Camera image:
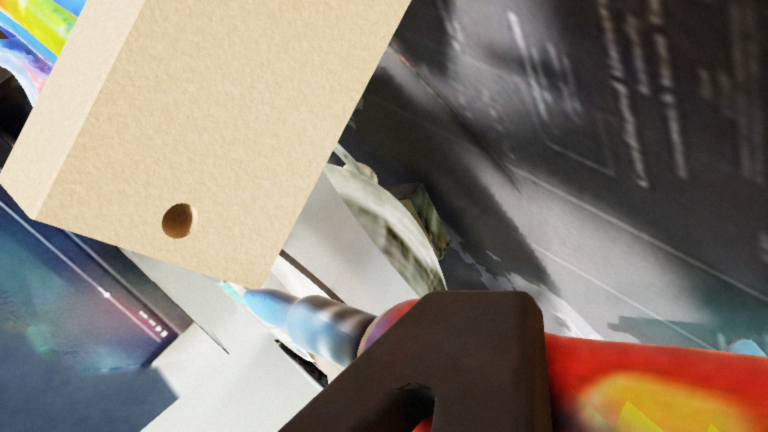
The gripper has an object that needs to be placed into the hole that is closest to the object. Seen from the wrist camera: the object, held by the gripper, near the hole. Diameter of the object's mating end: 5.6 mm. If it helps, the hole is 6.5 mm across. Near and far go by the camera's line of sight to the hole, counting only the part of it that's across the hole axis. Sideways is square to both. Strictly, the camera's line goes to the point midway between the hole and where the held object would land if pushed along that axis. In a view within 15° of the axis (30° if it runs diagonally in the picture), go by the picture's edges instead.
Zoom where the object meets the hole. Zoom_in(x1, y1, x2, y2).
zoom_in(90, 102, 420, 432)
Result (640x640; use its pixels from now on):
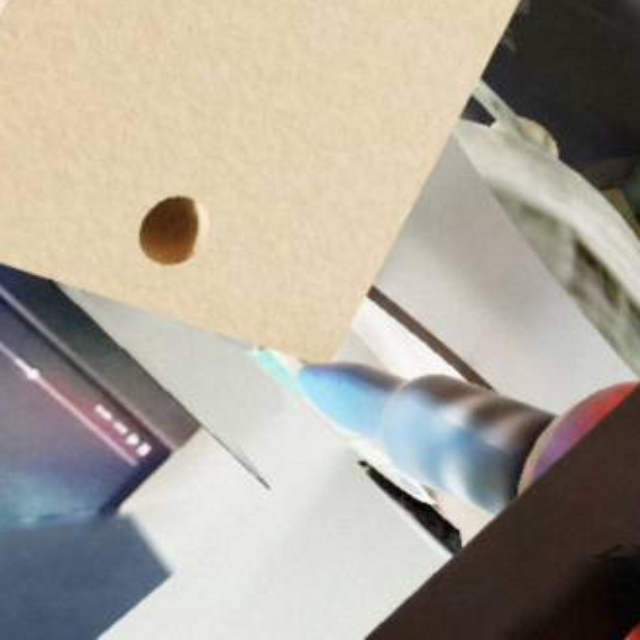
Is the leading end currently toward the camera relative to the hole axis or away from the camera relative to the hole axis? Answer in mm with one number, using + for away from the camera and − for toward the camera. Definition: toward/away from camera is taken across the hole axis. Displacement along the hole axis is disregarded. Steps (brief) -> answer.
Leading end at (303,375), hole at (174,231)
Gap along the axis ≈ 15.3 mm
Pushed straight in, it lands at (220,302)
Its miss has a component of 81.9 px away from the camera
Scale that way ≈ 9.41 px/mm
Offset = 81.9 / 9.41 = 8.7 mm
Answer: 8.7
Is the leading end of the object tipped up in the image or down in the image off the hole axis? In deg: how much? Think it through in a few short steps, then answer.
Leading end at (303,375)
20 mm back along its center line: (460,438)
If it were straight, that would be at (435,489)
The difference has a component of 54.9 px up in the image
At about 13.63 px/mm, that's 54.9 / 13.63 = 4.0 mm
Its back end leans asin(4.0 / 20) = 12° that way, so its leading end points down in the image
Answer: 12° down
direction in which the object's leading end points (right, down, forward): [-0.70, -0.17, 0.70]
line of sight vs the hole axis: 34°
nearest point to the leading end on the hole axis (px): (257,300)
